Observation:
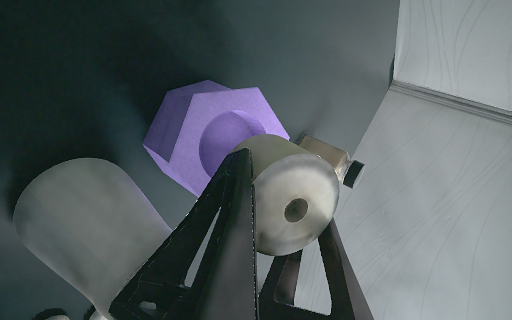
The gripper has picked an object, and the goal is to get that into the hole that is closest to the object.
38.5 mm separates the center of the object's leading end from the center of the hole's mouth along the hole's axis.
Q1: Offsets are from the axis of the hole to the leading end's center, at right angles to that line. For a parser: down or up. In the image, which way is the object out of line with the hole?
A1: down
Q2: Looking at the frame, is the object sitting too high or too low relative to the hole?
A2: Too low
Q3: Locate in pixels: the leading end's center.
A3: x=261, y=177
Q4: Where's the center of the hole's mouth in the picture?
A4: x=236, y=148
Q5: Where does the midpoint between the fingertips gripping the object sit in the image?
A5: x=280, y=175
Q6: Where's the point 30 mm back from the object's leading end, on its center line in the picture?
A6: x=289, y=203
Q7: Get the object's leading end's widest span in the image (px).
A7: 91 px
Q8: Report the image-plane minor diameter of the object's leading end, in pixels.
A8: 75 px
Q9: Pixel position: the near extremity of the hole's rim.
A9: x=201, y=136
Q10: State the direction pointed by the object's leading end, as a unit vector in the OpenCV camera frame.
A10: [-0.40, -0.34, 0.85]
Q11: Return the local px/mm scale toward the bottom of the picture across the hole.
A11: 1.5
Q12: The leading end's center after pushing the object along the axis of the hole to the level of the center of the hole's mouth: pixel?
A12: x=233, y=166
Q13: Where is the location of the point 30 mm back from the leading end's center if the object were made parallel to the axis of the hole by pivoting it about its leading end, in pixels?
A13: x=294, y=191
